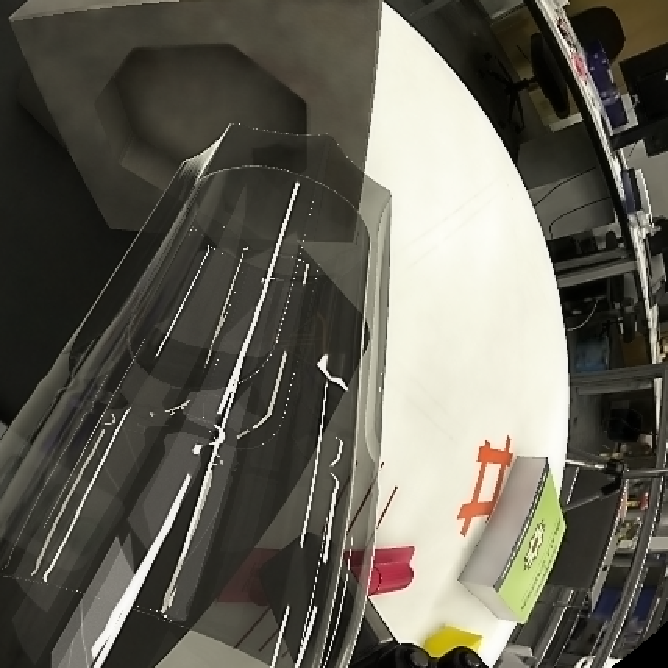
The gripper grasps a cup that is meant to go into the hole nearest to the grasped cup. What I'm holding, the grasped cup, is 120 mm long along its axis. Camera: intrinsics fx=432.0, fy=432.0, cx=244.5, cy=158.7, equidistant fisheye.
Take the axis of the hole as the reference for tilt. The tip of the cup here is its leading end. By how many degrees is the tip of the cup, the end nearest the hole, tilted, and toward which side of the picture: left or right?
9° to the right
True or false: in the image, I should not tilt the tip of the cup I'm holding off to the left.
False
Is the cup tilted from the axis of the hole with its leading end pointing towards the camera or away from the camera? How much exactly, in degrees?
Towards, 1°
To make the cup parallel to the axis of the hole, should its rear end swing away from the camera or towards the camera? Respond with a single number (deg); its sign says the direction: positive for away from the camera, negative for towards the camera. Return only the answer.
-1
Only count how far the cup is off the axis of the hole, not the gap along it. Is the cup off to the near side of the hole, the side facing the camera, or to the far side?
far
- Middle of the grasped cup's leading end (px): (285, 202)
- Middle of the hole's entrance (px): (200, 136)
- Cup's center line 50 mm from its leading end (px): (229, 374)
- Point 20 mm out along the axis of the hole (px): (184, 188)
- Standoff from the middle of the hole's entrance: 14.9 mm
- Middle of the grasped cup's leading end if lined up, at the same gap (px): (189, 173)
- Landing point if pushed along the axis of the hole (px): (288, 163)
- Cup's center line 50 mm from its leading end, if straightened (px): (265, 381)
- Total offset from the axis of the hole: 27.5 mm
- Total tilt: 9°
